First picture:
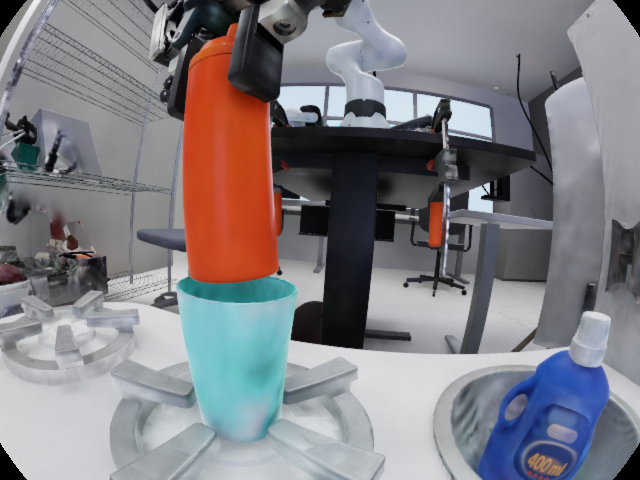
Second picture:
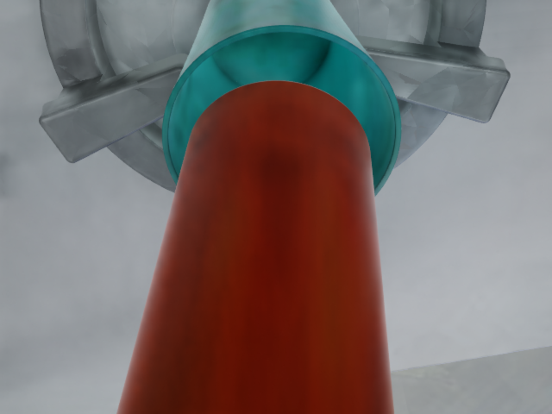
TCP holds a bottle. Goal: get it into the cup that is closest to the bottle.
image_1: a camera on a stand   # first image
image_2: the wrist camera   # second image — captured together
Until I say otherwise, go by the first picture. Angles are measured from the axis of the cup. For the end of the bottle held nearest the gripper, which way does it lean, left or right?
left
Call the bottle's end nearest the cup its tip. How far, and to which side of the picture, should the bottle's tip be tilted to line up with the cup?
7° to the left
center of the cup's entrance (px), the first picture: (236, 285)
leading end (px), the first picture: (234, 273)
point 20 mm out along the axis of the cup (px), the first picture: (238, 234)
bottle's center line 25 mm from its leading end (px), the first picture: (229, 209)
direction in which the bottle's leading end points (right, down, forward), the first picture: [0.04, 0.99, 0.10]
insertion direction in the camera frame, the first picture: [-0.07, 1.00, 0.06]
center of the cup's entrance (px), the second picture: (282, 144)
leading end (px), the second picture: (278, 158)
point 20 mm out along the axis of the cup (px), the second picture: (288, 199)
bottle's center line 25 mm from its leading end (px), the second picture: (271, 245)
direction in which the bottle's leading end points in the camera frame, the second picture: [0.05, -0.63, 0.77]
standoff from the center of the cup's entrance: 5 mm
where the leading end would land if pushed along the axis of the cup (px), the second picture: (277, 146)
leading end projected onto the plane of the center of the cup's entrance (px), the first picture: (234, 284)
